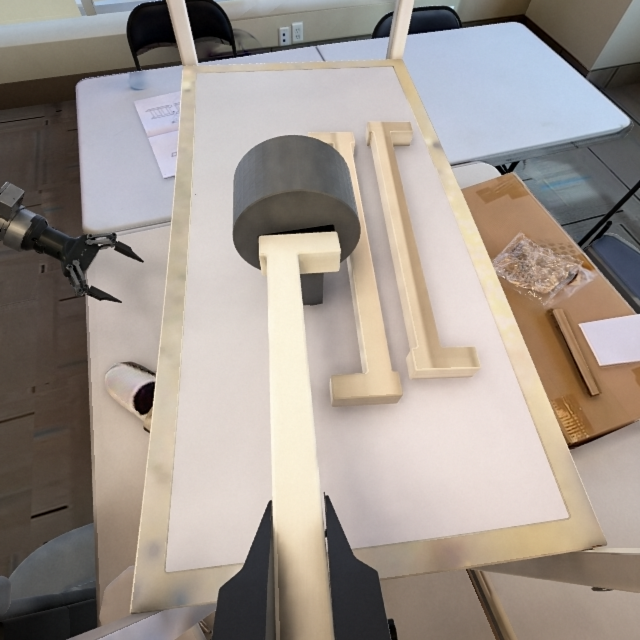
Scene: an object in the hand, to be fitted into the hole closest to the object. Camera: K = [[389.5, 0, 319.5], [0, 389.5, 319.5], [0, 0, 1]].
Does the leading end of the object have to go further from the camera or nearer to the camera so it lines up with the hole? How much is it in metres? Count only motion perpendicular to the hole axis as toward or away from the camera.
further, 0.0021 m
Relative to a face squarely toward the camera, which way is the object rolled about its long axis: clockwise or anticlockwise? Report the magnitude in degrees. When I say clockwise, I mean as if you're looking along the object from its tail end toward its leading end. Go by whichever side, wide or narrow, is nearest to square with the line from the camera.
clockwise, 2°
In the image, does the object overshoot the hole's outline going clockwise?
Yes.
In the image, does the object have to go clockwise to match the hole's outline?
No.
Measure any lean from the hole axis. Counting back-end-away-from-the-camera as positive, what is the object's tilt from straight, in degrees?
-9 degrees
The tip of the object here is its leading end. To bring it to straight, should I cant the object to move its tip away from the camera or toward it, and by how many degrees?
Tip toward the camera, 9°
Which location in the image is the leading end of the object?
(298, 244)
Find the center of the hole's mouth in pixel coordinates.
(297, 239)
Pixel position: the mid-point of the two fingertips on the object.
(297, 496)
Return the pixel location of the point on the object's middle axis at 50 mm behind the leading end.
(305, 313)
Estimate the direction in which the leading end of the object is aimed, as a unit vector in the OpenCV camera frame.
[-0.10, -0.78, 0.61]
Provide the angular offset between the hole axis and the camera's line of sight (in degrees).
49°
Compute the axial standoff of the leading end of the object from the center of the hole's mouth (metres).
0.0050 m
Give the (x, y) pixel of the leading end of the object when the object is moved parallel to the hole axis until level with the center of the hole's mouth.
(298, 237)
